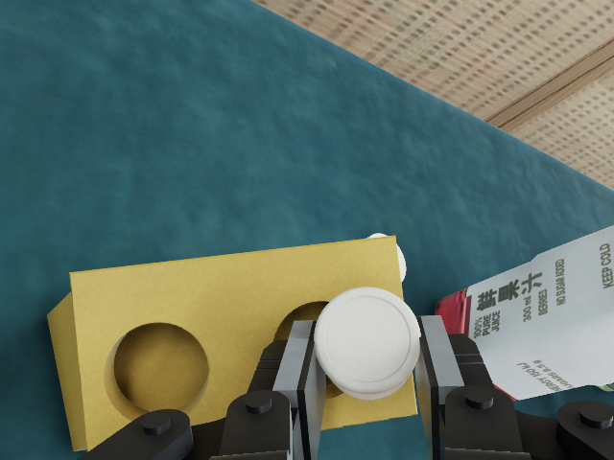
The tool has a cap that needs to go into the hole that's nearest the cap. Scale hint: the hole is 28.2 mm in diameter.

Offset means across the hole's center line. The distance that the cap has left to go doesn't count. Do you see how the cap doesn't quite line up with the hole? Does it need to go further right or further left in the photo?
It needs to go further left.
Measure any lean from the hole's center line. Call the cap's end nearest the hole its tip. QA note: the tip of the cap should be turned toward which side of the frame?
Left
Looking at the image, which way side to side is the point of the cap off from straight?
Right
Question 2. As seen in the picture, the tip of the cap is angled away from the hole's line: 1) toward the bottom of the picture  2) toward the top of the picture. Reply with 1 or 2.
1
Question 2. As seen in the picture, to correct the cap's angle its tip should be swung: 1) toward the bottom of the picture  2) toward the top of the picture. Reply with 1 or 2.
2
